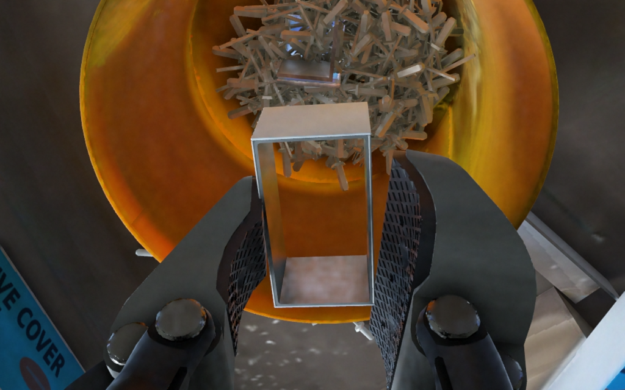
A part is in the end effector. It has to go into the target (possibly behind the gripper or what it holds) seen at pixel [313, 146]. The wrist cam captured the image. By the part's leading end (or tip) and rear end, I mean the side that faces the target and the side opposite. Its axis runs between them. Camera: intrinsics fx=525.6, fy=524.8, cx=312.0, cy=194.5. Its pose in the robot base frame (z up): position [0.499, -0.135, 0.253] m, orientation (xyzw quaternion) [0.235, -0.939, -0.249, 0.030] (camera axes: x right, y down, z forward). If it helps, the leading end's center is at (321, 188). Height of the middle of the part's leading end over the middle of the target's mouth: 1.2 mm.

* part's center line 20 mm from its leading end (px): (317, 228)
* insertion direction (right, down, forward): [0.06, -0.48, 0.87]
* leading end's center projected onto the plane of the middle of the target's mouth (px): (321, 186)
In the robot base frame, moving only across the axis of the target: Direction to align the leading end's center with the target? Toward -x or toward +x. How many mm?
+x, 6.9 mm
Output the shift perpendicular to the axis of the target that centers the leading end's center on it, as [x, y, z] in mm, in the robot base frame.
[6.9, -9.0, 0.0]
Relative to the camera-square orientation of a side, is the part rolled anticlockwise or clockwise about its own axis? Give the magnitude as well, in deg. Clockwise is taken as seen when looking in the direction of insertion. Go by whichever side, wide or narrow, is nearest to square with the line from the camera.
anticlockwise, 8°
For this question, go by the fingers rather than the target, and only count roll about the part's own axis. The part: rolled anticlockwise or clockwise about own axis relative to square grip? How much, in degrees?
anticlockwise, 5°
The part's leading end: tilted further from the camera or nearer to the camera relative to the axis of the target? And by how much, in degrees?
further, 1°
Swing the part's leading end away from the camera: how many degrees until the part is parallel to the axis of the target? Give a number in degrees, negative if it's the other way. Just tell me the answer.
-1
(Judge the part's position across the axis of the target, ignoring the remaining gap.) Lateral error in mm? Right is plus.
3.1 mm
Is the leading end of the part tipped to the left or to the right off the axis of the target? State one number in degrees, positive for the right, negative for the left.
0
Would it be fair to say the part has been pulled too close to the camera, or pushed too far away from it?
pushed
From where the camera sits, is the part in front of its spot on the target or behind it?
behind
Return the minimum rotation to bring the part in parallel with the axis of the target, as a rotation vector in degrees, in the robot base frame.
[-1, 0, 0]
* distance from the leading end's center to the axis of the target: 11.3 mm
